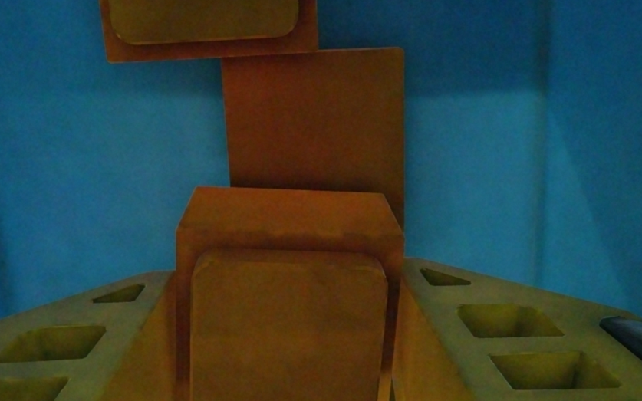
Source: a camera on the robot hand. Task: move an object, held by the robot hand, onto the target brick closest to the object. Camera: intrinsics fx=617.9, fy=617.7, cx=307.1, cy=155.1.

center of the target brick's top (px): (319, 226)
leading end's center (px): (286, 276)
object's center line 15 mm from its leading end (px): (286, 320)
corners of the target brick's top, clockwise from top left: (219, 55), (405, 47), (405, 374), (243, 381)
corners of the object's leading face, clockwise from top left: (194, 185), (384, 193), (369, 359), (193, 354)
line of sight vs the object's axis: 26 deg
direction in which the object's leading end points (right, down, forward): [-0.04, -0.25, 0.97]
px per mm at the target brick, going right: 5.4
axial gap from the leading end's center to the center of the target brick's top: 0.86 cm
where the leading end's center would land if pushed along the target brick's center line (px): (287, 256)

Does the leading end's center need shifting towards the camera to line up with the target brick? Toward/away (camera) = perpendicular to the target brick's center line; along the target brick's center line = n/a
yes

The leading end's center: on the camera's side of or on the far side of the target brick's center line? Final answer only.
far side

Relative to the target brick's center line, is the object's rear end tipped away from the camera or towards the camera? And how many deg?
0 deg

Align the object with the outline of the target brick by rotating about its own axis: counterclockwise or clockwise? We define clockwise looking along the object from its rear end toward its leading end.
counterclockwise

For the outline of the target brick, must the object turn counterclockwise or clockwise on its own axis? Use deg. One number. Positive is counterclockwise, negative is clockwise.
5

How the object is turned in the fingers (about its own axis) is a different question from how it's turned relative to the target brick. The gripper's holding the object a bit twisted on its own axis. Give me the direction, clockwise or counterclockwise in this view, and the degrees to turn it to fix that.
Counterclockwise, 5°
